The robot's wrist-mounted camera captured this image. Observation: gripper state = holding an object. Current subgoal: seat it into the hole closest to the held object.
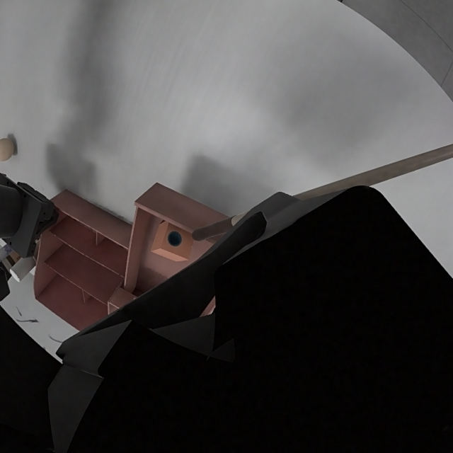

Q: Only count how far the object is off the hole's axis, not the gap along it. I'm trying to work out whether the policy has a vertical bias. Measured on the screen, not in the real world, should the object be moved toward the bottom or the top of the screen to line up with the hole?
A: Top
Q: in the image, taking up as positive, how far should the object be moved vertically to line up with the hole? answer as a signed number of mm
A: +2.5 mm
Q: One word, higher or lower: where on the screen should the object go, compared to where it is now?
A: higher
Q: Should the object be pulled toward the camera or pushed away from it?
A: pulled
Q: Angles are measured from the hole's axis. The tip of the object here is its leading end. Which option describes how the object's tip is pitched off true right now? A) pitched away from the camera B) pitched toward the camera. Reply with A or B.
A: A
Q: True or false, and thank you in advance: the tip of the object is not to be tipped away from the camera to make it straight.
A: True
